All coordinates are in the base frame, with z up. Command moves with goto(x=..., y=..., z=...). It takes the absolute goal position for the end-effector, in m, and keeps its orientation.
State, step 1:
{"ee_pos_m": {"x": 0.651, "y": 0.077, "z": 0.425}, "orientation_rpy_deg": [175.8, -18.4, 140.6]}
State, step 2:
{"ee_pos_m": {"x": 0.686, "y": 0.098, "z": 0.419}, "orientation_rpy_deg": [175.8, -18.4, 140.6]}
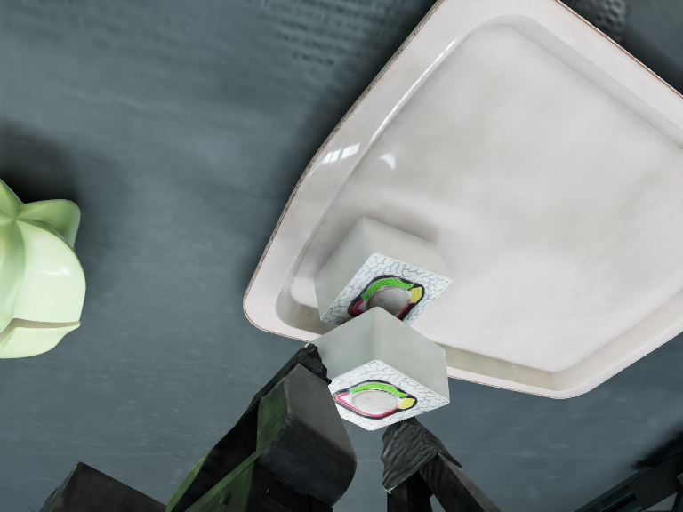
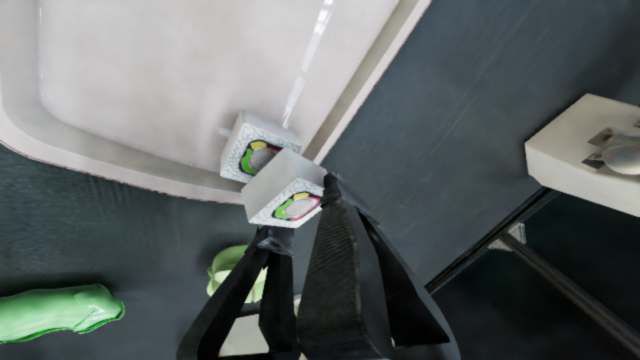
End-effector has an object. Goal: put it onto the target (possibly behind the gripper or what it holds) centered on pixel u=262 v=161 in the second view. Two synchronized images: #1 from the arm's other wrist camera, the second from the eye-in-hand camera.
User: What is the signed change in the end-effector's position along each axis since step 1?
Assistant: {"x": 0.035, "y": 0.021, "z": -0.006}
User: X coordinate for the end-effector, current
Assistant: 0.686
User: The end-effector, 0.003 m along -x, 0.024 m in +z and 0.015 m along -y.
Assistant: goto(x=0.683, y=0.083, z=0.443)
